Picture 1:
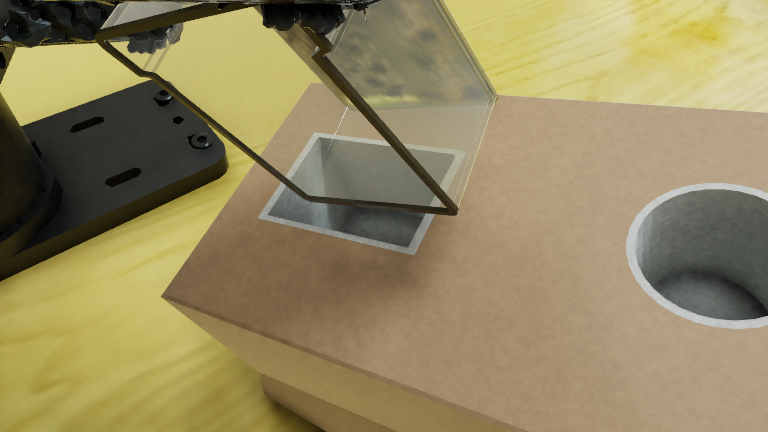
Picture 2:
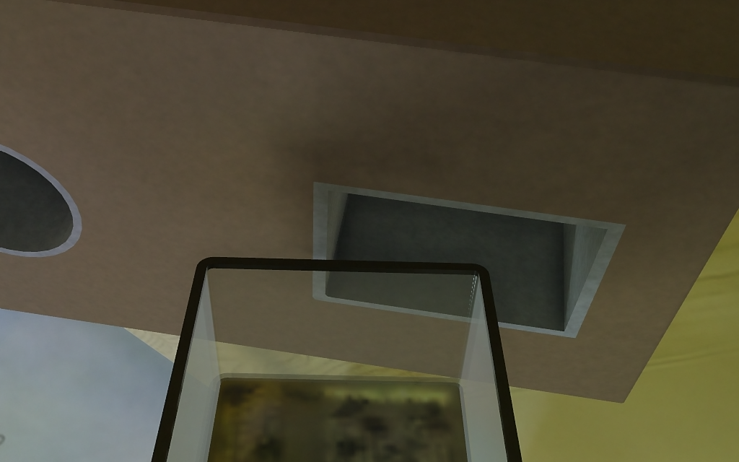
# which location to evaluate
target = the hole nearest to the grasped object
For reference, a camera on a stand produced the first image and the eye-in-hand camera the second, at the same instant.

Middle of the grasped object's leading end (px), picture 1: (399,155)
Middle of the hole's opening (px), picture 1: (358,185)
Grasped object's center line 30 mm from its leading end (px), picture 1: (318,66)
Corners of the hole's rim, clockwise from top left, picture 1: (318,136), (455,154), (409,248), (267,215)
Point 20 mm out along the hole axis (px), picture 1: (327,130)
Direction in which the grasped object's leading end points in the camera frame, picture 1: [0.51, 0.46, 0.73]
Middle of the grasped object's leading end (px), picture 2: (340,322)
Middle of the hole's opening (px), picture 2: (453,265)
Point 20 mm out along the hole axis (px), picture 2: (442,370)
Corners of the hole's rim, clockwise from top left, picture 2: (325,190), (607,229), (565,331), (325,296)
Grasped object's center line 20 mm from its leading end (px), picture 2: (337,429)
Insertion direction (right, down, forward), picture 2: [0.15, -0.75, 0.64]
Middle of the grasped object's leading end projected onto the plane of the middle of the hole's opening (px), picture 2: (354,254)
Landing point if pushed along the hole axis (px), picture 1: (416,193)
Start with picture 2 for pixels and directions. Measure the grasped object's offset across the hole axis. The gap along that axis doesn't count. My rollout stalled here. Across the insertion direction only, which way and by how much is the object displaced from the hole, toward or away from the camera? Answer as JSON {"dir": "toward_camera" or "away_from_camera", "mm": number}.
{"dir": "away_from_camera", "mm": 1}
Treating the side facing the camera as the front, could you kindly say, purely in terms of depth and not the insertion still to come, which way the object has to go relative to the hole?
Toward the front
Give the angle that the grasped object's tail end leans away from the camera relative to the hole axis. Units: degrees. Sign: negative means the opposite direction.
-10
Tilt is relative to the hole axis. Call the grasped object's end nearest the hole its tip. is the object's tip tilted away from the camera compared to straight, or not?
yes
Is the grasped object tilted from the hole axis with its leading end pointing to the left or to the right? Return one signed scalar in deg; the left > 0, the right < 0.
+8
